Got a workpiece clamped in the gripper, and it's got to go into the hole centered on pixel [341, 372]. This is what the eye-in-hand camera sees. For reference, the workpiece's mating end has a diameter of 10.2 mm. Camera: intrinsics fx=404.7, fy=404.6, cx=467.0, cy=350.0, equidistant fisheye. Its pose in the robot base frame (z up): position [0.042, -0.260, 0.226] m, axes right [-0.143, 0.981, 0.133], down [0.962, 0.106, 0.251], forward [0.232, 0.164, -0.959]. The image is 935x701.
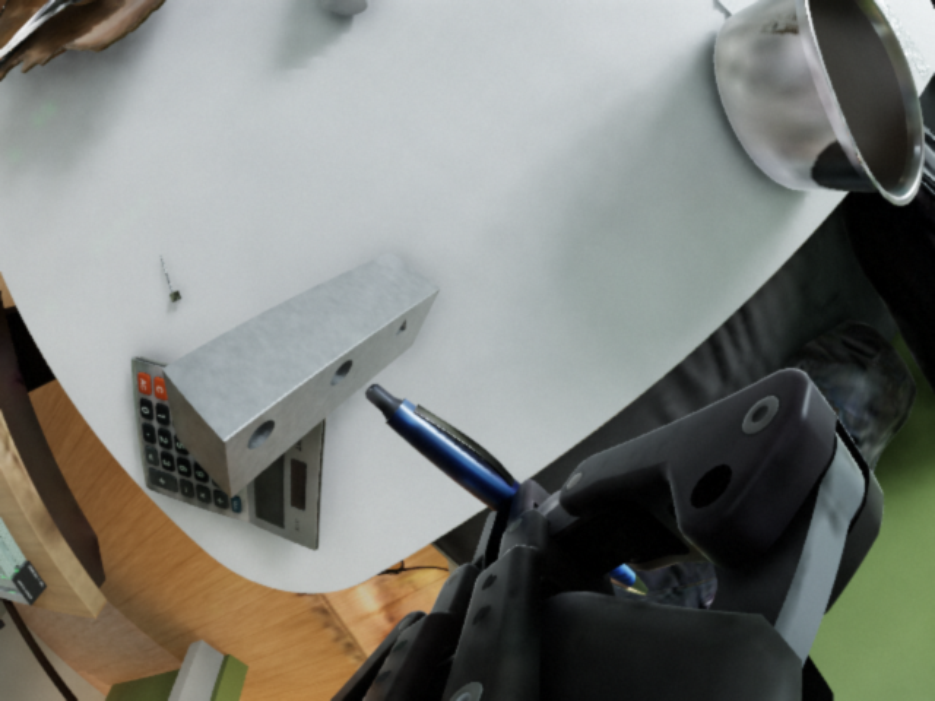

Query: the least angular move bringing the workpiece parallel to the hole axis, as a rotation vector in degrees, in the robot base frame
[10, -7, 5]
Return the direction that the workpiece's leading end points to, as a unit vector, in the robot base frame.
[-0.54, -0.83, -0.15]
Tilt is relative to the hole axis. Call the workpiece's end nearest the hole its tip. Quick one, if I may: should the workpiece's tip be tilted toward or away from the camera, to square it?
Away
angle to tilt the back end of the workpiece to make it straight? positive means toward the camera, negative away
+13°
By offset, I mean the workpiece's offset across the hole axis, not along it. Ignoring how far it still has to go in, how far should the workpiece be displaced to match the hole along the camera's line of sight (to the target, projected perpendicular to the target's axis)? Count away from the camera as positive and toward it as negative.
+18.9 mm
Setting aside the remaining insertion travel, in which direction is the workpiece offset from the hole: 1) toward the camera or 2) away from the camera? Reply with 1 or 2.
1
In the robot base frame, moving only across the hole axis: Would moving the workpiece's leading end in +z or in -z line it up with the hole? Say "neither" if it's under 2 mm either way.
-z
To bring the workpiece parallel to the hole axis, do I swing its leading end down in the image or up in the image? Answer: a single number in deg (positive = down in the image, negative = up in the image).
1
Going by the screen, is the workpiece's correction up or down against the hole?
The correction is down on the screen.
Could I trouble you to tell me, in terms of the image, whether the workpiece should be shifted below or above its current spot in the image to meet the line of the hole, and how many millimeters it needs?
Below, 1.8 mm
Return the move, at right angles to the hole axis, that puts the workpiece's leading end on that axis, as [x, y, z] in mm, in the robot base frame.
[10.3, 1.5, -15.9]
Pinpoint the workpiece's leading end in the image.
(368, 387)
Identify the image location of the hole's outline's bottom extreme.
(331, 385)
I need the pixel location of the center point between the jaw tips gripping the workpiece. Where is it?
(530, 514)
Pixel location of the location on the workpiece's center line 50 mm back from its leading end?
(488, 483)
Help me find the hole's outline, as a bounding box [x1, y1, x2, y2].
[330, 359, 352, 385]
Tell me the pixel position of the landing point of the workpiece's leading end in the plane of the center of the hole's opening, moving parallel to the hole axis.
(330, 357)
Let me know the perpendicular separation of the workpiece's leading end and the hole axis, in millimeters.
19.0 mm
